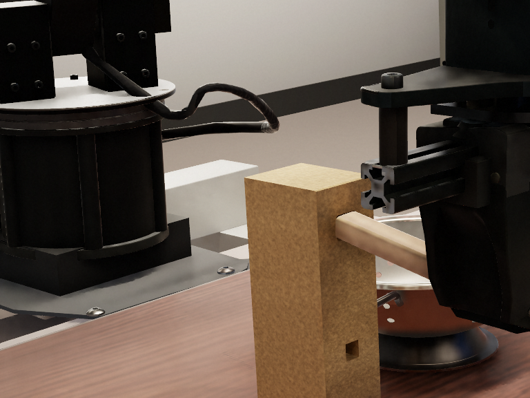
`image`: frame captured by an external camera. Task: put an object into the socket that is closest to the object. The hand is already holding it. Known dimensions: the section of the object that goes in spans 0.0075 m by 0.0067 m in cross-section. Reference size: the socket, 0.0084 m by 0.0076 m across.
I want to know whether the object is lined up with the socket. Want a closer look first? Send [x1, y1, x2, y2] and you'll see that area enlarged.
[320, 150, 460, 290]
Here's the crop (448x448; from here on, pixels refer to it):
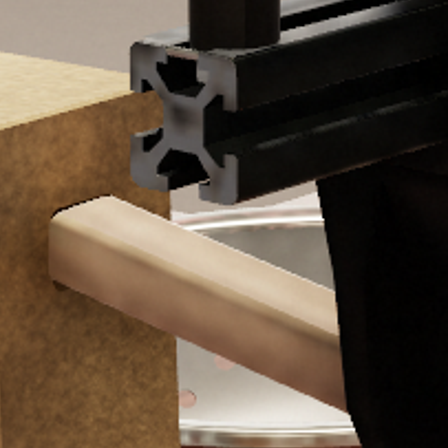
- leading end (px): (75, 235)
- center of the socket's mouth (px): (84, 242)
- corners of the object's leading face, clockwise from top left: (45, 213), (105, 189), (104, 256), (45, 280)
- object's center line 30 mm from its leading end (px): (328, 343)
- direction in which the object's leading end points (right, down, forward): [-0.67, -0.29, 0.69]
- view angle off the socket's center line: 47°
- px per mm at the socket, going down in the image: 11.2
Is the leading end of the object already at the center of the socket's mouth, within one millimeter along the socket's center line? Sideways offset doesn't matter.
yes
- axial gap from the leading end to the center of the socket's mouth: 0.8 mm
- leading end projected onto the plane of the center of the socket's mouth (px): (69, 233)
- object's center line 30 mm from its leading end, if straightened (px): (332, 289)
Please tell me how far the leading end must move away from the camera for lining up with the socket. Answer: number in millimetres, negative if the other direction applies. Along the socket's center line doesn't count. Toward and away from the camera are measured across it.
2.2
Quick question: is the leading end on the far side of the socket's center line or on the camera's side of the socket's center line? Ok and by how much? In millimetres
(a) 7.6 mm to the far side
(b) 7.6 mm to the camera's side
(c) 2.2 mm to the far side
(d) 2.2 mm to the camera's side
d
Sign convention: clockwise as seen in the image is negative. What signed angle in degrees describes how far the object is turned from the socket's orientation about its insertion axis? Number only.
5
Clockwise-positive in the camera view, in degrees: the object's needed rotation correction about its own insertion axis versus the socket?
5°
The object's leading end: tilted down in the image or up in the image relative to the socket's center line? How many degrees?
up, 9°
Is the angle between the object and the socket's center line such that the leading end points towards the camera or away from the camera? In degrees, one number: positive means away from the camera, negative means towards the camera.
-3
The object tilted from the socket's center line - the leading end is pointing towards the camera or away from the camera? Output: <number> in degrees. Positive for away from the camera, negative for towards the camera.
-3
